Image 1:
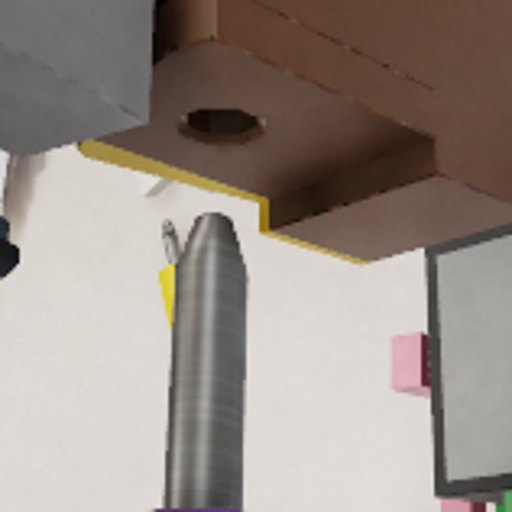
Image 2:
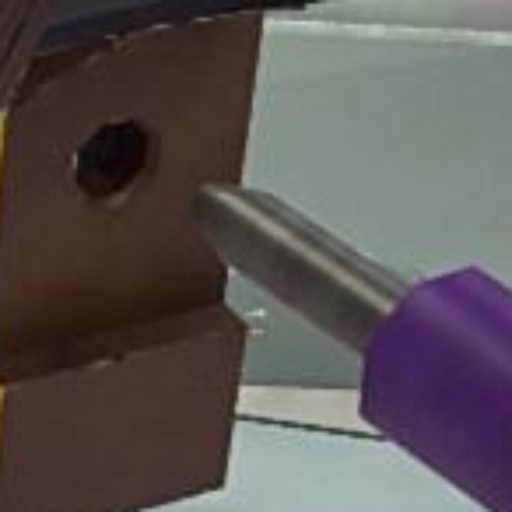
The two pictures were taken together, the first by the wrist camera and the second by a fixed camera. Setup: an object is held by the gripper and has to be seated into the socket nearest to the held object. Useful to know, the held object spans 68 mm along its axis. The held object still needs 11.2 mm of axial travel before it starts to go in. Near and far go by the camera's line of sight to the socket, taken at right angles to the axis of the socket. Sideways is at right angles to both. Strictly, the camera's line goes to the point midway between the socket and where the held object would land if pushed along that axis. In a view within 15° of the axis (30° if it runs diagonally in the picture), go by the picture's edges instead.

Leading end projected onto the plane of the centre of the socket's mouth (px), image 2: (136, 136)
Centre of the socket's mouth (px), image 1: (221, 126)
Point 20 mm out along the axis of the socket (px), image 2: (240, 280)
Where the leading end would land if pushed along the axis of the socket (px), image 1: (215, 114)
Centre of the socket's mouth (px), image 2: (115, 163)
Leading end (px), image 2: (206, 200)
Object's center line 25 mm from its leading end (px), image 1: (204, 469)
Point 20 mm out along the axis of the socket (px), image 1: (217, 312)
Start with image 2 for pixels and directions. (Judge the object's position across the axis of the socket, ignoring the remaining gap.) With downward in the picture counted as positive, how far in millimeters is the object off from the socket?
-3 mm
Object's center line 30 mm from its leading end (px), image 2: (432, 355)
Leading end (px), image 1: (213, 218)
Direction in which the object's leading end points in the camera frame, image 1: [-0.02, -0.92, 0.40]
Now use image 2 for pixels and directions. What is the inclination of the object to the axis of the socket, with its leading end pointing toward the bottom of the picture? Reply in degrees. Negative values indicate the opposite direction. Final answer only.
6.0
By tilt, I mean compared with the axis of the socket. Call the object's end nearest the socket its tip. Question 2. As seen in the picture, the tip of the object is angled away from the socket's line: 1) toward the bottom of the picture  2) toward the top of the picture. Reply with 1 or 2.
1
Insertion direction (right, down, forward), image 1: [-0.02, -0.95, 0.30]
